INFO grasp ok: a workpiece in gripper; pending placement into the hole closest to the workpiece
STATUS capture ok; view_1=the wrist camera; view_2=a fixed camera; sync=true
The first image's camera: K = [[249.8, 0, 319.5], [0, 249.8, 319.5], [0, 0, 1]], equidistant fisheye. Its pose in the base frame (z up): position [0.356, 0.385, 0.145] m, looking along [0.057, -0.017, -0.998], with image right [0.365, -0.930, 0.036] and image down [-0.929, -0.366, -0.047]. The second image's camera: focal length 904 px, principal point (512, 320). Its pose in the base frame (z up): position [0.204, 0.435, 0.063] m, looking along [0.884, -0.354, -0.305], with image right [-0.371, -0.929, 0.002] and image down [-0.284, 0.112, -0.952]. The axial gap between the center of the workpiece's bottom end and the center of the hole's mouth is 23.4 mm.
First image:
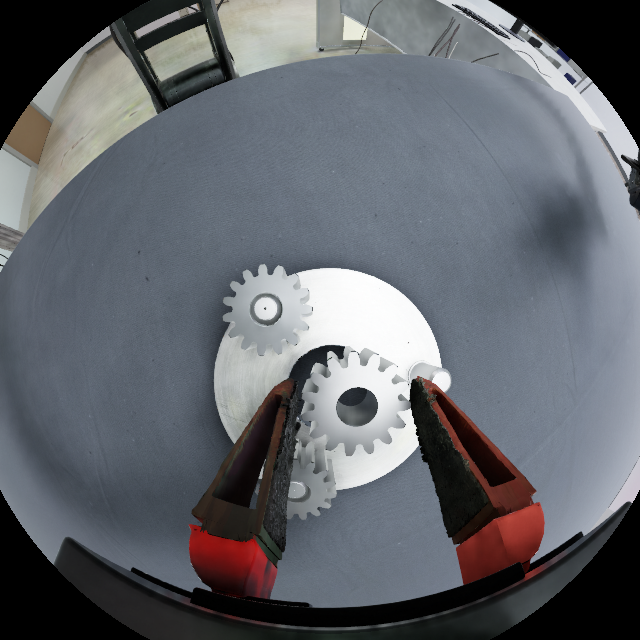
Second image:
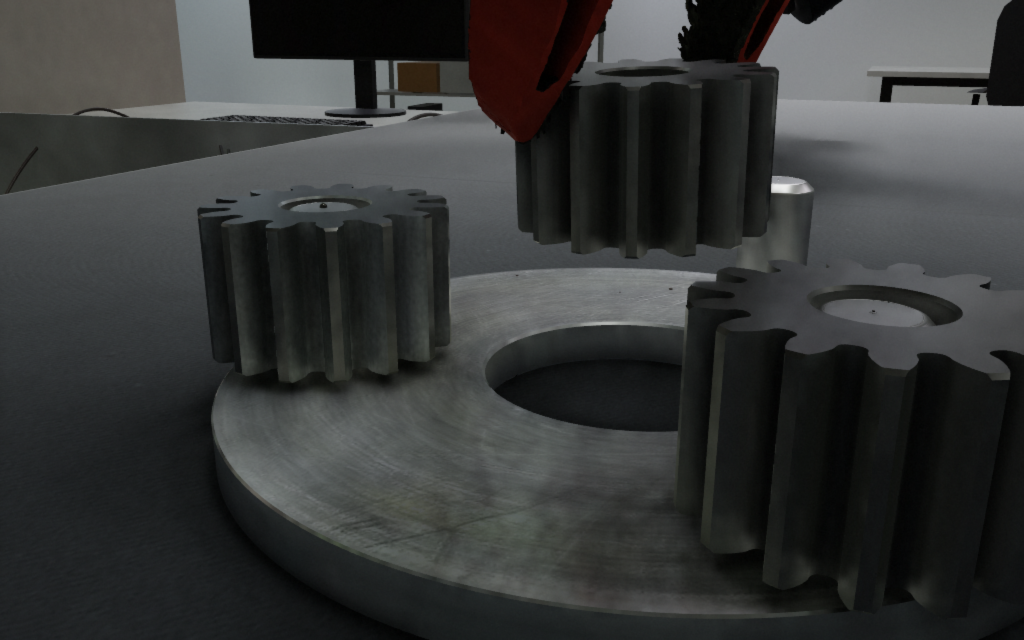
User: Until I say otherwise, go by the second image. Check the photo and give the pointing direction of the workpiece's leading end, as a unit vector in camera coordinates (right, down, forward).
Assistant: [0.04, 0.93, 0.36]

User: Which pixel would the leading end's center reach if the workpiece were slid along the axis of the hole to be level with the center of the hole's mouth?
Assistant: (635, 351)

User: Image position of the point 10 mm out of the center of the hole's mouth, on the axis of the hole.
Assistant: (635, 312)

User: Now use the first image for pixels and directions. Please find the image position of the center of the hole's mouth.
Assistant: (332, 390)

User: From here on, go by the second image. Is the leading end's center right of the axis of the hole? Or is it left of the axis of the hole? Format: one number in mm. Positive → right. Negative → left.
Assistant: 0.3

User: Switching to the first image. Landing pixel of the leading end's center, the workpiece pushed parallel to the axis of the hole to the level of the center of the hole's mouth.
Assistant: (344, 381)

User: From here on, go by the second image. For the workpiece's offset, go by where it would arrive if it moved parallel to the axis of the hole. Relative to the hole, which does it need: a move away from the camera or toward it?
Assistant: toward

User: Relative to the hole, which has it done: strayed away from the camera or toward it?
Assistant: away

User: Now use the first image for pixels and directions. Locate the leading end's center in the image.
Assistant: (351, 390)

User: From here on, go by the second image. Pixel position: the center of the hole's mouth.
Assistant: (632, 368)

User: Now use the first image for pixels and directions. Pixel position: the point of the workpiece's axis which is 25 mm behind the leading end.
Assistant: (357, 407)

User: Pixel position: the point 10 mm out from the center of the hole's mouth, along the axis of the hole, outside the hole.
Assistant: (333, 394)

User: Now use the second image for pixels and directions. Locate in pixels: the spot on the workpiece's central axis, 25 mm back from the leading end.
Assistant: (643, 72)

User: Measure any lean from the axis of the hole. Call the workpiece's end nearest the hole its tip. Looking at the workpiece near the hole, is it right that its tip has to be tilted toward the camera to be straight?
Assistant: Yes

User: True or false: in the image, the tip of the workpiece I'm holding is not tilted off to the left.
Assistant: True

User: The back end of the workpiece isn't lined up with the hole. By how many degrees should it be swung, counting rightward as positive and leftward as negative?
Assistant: +2°

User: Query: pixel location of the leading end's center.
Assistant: (641, 222)

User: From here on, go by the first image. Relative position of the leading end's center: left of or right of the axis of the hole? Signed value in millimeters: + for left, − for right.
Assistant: -6.9

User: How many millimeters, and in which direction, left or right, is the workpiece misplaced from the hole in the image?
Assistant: 6.9 mm, right
